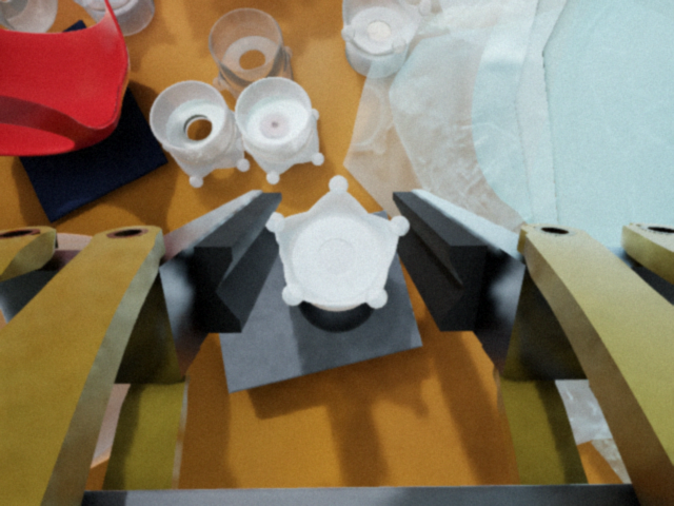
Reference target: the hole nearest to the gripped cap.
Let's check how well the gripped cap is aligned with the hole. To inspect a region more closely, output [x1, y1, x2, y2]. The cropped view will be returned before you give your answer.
[240, 180, 430, 370]
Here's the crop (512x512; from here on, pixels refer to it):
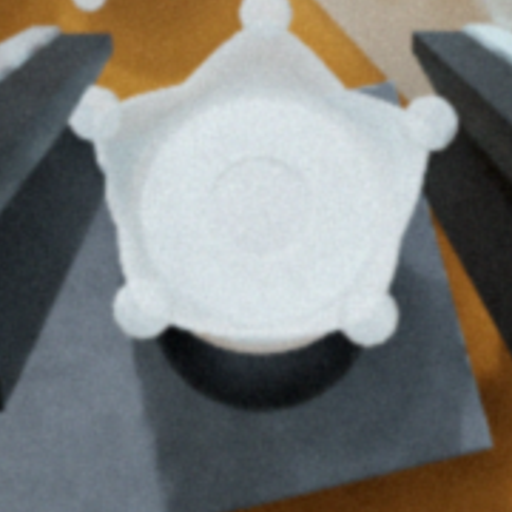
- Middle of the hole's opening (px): (261, 296)
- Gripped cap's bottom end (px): (260, 235)
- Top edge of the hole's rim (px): (261, 186)
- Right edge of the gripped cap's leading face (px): (378, 235)
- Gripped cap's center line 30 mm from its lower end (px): (260, 164)
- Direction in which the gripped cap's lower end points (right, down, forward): [0.00, 0.35, 0.94]
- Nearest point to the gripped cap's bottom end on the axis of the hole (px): (261, 291)
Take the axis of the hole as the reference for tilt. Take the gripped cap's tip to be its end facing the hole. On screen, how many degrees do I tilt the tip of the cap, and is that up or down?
10.5°, up
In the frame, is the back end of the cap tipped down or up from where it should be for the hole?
up
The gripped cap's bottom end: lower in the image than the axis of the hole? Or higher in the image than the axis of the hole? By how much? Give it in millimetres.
Higher, 9.1 mm
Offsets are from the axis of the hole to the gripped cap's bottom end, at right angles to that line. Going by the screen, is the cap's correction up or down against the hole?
The correction is down on the screen.
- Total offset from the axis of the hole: 9.1 mm
